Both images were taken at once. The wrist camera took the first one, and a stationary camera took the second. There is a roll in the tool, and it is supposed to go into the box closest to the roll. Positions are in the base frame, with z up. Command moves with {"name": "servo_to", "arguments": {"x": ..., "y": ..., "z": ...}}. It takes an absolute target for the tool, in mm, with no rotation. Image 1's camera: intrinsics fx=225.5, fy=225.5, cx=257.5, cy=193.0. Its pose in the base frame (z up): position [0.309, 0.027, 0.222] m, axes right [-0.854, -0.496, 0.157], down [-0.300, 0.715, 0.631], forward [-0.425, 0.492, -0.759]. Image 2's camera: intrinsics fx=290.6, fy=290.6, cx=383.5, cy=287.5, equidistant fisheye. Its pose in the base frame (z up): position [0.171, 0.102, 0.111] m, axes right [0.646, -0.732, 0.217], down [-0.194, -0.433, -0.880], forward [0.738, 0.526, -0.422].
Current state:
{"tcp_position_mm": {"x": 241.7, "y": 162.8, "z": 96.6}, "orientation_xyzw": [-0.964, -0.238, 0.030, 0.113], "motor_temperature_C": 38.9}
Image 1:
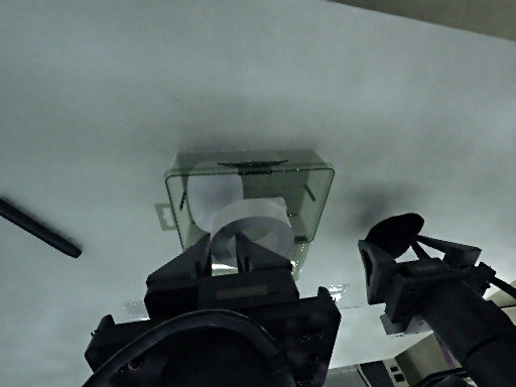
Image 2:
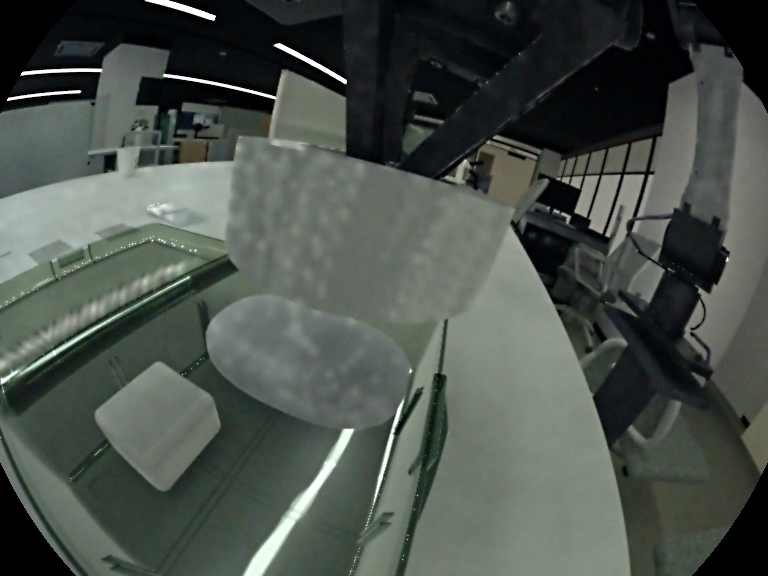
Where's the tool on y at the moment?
162.8 mm
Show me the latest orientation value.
[-0.964, -0.238, 0.030, 0.113]
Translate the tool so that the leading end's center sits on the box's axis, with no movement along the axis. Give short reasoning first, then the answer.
Now at {"x": 241.7, "y": 162.8, "z": 96.6}
Move by {"x": -19.1, "y": 18.4, "z": 0.0}
x: 241.7 - 19.1 = 222.6
y: 162.8 + 18.4 = 181.2
z: 96.6 + 0.0 = 96.6
So: {"name": "servo_to", "arguments": {"x": 222.6, "y": 181.2, "z": 96.6}}
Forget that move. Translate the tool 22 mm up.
{"name": "servo_to", "arguments": {"x": 241.7, "y": 162.8, "z": 118.6}}
